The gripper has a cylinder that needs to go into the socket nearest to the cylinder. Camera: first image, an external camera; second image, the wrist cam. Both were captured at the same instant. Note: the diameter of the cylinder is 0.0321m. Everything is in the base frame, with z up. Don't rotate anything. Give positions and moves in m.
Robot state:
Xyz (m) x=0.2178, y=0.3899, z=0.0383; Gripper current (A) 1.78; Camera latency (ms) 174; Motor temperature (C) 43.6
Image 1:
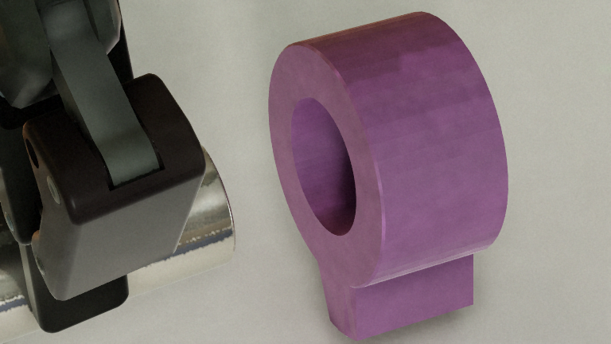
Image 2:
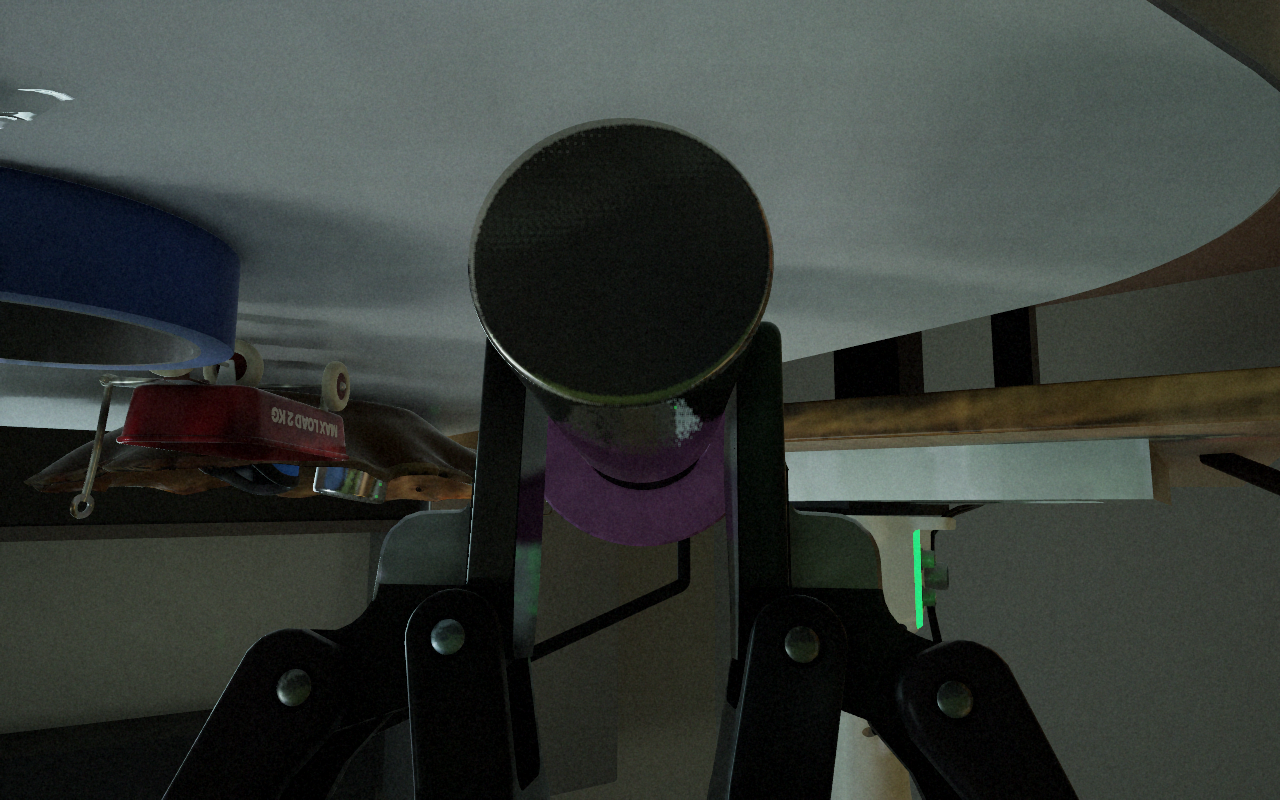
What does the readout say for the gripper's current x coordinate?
0.2178
